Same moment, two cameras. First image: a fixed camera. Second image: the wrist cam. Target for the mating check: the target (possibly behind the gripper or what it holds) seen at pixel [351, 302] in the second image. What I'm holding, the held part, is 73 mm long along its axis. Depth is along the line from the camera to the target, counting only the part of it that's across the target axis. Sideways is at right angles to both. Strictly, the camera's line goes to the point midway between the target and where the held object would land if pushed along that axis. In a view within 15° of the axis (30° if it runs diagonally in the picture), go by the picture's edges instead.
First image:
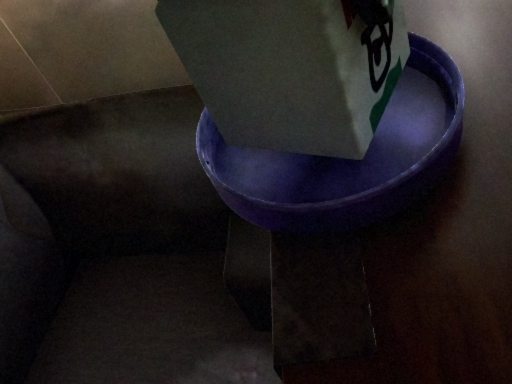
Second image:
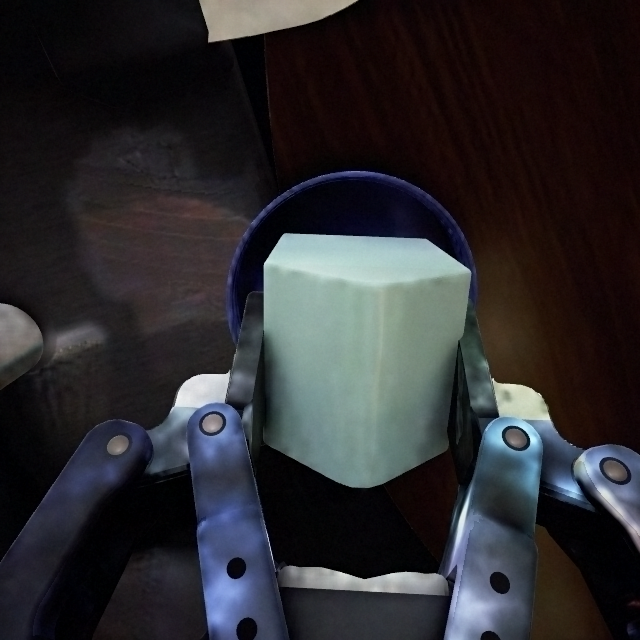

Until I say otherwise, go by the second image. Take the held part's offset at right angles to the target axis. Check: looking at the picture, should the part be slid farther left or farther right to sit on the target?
Farther right
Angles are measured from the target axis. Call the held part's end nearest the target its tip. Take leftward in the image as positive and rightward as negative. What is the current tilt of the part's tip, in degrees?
-3°
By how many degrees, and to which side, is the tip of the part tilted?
3° to the right
